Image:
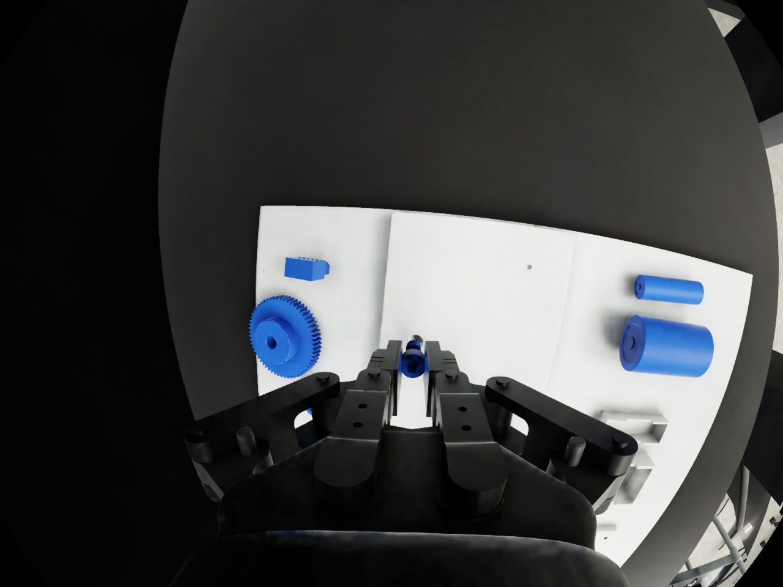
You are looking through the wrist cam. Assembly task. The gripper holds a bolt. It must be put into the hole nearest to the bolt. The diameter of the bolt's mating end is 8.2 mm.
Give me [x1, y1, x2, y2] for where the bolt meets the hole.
[370, 300, 470, 400]
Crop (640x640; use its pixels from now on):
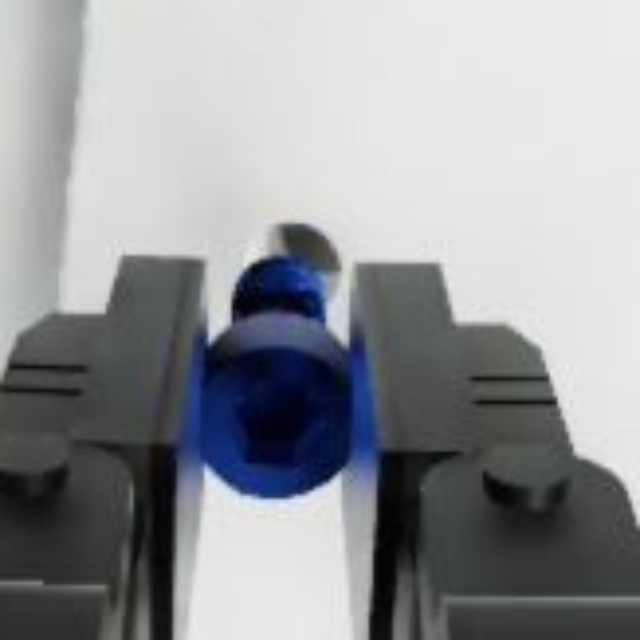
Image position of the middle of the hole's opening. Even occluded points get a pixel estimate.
[292, 269]
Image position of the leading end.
[279, 297]
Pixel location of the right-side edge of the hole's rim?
[340, 273]
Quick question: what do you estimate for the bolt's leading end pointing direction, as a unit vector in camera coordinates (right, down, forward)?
[0.08, -0.18, 0.98]
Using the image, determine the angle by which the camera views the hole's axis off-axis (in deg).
21 deg
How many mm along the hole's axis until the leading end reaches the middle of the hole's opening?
9 mm
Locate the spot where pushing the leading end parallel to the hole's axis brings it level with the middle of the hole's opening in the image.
[300, 270]
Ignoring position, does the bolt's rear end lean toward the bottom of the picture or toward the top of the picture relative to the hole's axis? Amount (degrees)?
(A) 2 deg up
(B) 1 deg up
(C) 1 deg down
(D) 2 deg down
D
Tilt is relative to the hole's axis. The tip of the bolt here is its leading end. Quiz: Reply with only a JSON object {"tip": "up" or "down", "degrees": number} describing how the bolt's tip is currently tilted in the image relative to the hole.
{"tip": "up", "degrees": 2}
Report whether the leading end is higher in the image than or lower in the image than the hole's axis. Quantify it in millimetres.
0 mm
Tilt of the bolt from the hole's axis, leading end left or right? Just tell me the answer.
Left
